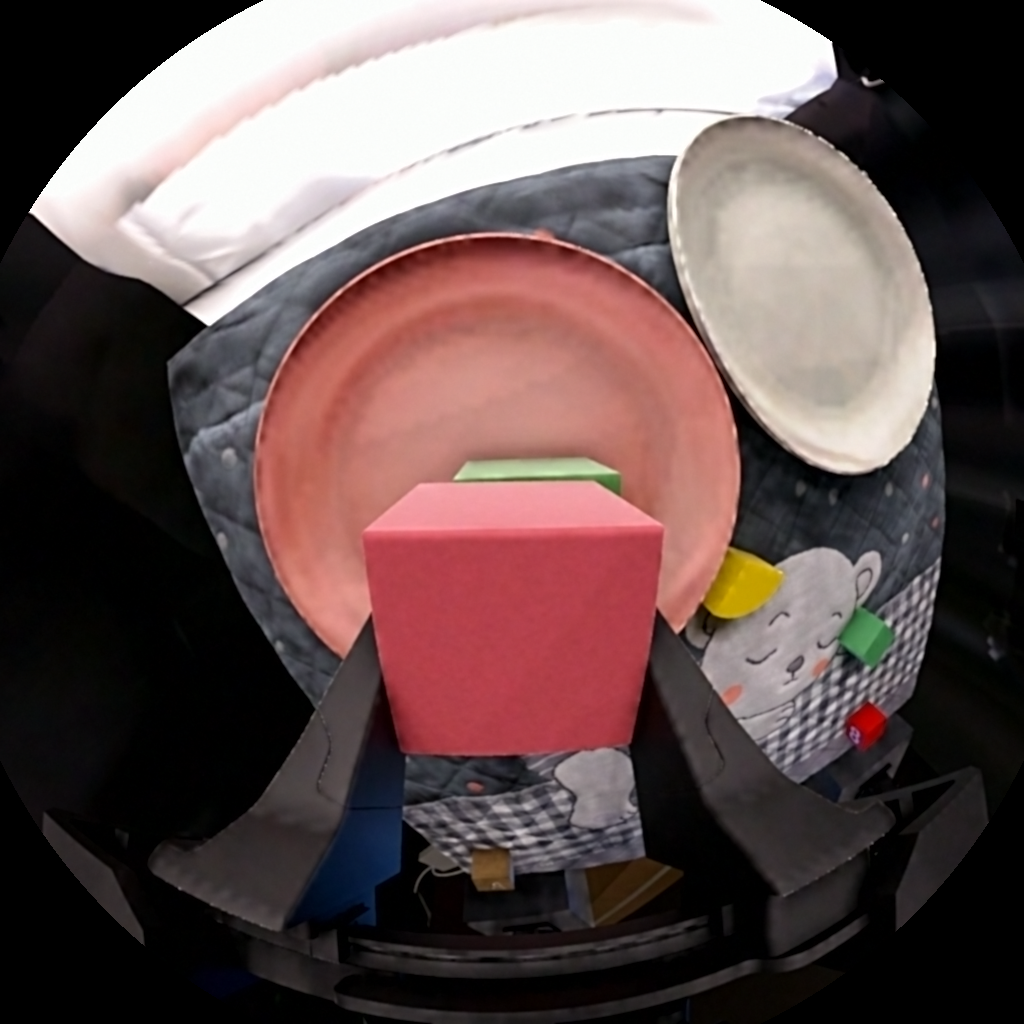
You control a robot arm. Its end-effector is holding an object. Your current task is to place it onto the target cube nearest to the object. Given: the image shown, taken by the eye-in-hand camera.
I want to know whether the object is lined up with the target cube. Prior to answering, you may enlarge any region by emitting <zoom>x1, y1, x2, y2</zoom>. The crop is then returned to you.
<zoom>220, 280, 680, 740</zoom>
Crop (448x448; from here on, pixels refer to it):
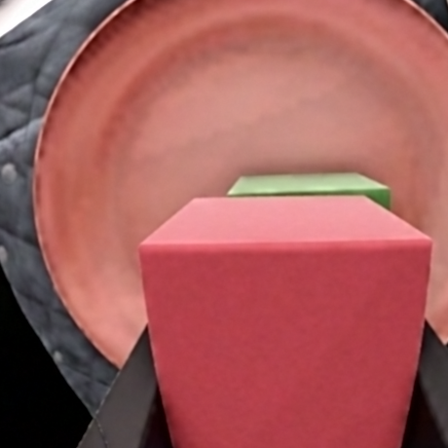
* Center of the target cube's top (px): (312, 270)
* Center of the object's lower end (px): (280, 278)
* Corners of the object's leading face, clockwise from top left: (193, 198), (365, 195), (356, 345), (205, 349)
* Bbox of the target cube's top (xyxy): [224, 187, 392, 343]
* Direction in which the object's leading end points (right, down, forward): [-0.04, -0.23, 0.97]
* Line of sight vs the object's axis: 21 degrees
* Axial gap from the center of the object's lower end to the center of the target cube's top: 3 mm
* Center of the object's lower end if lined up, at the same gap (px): (313, 274)
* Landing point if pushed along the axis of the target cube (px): (280, 274)
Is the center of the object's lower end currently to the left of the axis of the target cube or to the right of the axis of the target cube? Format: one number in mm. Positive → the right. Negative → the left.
-10
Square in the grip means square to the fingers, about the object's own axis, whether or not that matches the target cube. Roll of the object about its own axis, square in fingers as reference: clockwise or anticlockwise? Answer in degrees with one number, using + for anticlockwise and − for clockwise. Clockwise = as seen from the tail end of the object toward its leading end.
-1
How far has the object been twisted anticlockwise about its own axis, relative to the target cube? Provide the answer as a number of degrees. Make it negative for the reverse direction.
-1
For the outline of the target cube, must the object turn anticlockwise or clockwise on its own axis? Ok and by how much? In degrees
1 degree anticlockwise
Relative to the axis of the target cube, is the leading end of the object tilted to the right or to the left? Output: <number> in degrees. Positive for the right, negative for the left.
0
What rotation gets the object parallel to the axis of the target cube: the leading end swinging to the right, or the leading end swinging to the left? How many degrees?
0 degrees
